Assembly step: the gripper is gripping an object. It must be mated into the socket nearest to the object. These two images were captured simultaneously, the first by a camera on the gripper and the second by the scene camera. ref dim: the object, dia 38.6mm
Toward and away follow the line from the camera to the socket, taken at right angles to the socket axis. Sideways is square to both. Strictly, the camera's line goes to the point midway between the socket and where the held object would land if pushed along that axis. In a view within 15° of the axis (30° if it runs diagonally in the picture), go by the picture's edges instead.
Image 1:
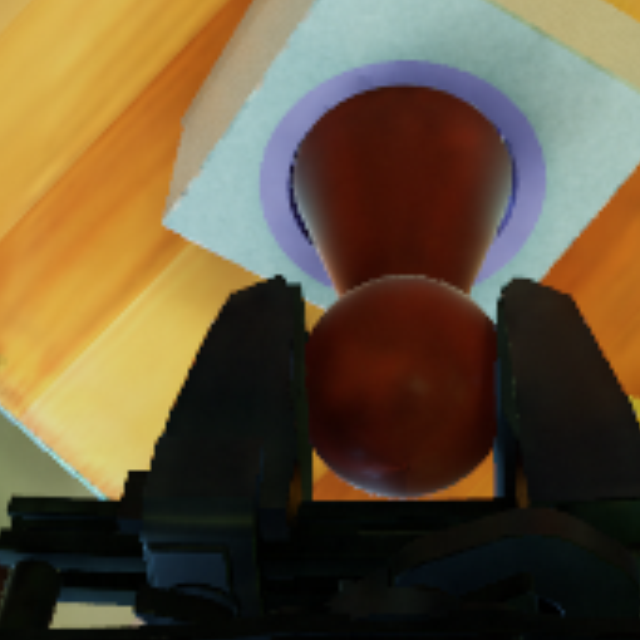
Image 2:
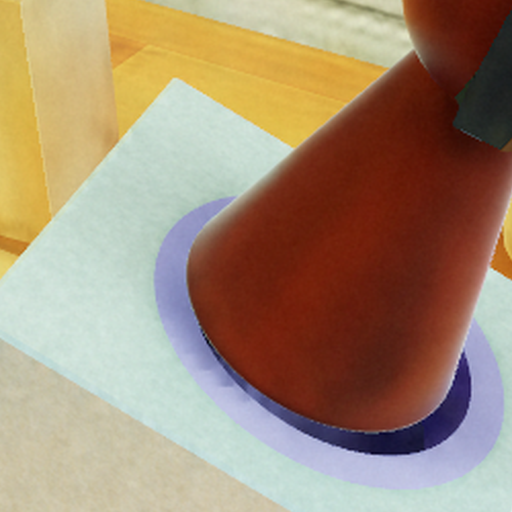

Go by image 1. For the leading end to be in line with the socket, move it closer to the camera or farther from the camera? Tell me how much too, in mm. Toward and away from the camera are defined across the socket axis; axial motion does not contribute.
3.5 mm farther

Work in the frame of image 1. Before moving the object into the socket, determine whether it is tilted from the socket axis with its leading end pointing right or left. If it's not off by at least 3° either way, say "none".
none

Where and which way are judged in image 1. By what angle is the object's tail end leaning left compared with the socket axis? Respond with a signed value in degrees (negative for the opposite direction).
1
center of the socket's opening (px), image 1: [402, 188]
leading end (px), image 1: [402, 178]
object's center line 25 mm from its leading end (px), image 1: [403, 260]
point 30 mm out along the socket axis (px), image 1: [406, 288]
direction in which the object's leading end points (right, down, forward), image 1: [0.12, -0.41, 0.90]
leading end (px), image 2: [319, 318]
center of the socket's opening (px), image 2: [335, 331]
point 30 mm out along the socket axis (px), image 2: [445, 167]
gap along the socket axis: 2.1 mm
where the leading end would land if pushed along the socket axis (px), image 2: [312, 328]
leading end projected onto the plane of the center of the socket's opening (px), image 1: [402, 172]

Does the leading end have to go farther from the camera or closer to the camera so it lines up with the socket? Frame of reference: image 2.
farther

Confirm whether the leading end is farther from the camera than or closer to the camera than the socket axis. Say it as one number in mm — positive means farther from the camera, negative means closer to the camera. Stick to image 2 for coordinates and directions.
-2.2

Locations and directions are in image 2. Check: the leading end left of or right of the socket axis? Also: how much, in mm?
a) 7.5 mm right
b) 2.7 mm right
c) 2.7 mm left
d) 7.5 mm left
c
